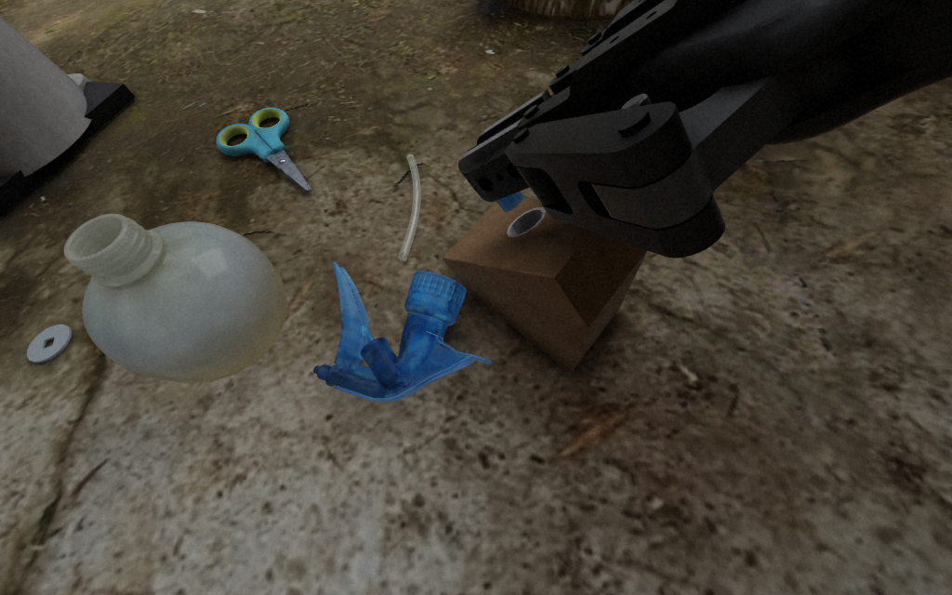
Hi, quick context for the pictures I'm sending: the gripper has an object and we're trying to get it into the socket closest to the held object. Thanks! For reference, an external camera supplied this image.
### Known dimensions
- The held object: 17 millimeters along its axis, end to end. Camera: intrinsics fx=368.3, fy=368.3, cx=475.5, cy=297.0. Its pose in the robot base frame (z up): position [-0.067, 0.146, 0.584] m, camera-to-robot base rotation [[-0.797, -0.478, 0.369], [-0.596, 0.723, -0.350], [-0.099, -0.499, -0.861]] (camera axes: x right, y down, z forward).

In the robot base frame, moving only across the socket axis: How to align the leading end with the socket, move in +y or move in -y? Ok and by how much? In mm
2 mm +y
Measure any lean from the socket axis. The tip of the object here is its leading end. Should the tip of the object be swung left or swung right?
It should be swung left.
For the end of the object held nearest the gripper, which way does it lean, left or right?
left
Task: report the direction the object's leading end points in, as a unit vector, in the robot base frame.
[-0.69, -0.06, -0.72]
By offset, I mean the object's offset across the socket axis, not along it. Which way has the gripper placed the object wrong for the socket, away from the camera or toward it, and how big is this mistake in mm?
Away from the camera, 3 mm.
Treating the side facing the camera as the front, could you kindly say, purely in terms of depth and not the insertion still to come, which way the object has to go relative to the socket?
Toward the front
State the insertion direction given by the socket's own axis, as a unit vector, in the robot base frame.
[-0.60, -0.02, -0.80]
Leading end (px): (514, 204)
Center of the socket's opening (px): (525, 222)
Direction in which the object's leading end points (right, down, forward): [0.66, 0.65, 0.38]
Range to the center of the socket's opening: 17.5 cm
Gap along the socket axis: 9 mm
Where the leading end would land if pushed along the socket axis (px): (524, 219)
